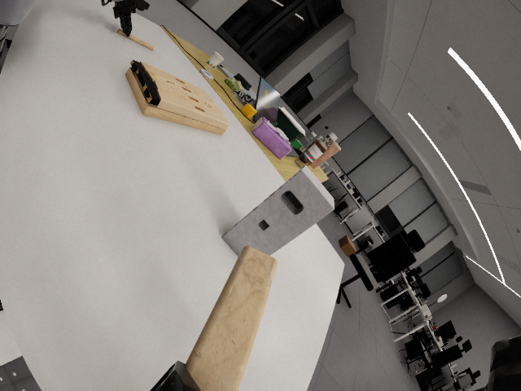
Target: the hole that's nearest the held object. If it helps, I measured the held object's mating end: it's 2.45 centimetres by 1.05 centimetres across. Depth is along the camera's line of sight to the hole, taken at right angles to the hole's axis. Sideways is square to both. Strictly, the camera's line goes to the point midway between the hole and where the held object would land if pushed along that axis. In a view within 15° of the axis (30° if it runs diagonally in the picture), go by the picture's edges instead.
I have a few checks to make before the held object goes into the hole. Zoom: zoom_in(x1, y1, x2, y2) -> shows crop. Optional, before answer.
zoom_in(110, 141, 360, 391)
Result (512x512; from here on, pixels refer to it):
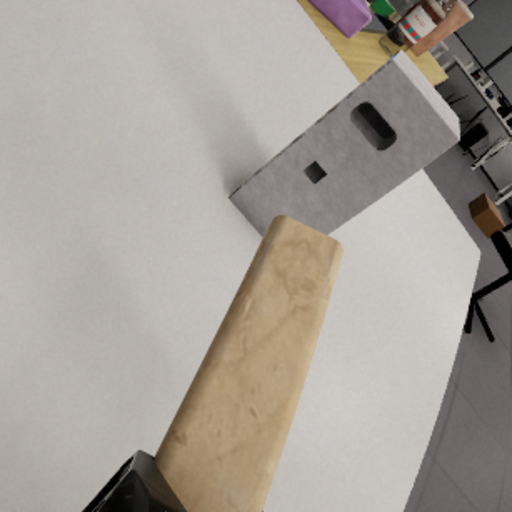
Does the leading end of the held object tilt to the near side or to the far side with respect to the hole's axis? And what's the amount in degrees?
Near side, 10°
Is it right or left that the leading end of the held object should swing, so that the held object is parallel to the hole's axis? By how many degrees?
Right, 7°
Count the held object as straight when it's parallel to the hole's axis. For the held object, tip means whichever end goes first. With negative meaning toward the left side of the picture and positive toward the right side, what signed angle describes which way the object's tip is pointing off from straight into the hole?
-7°
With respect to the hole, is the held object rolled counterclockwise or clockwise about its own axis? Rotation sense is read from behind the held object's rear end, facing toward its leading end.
Counterclockwise
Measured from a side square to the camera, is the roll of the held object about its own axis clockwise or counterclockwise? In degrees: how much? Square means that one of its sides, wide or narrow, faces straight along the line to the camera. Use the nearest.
Clockwise, 8°
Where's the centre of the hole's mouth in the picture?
[373, 126]
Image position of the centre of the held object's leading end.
[306, 237]
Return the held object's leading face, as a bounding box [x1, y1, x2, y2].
[270, 213, 344, 259]
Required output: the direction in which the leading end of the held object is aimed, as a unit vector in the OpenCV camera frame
[0.24, -0.44, 0.86]
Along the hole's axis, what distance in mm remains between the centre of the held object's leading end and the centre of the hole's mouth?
Unclear from this far: probably 121 to 148 mm. A closer look would help.
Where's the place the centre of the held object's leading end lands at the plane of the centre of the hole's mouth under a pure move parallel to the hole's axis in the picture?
[372, 126]
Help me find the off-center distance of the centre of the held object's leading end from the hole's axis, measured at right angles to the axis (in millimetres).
0 mm
